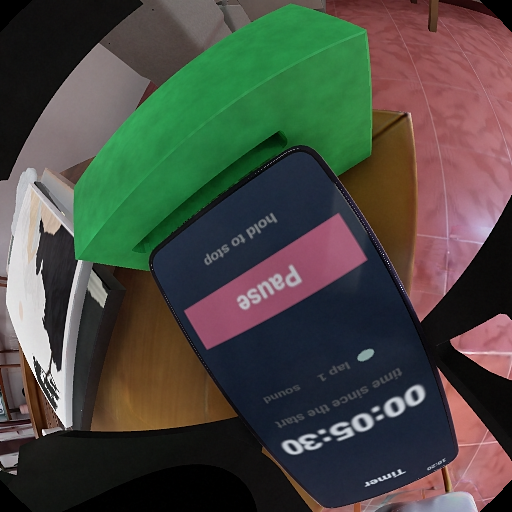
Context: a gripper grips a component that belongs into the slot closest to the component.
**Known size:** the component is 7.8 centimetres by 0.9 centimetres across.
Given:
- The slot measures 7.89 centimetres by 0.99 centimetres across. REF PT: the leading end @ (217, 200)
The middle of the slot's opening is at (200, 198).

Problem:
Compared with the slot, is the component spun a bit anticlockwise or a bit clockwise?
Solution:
clockwise
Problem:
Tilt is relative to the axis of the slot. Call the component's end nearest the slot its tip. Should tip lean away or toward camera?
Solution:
away
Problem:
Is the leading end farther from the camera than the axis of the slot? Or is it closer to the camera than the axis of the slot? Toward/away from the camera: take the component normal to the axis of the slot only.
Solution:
closer
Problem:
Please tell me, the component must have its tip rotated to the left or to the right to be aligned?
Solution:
To the right.
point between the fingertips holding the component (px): (337, 393)
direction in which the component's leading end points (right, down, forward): [-0.51, -0.85, 0.12]
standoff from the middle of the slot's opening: 6 mm
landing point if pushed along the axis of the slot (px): (212, 190)
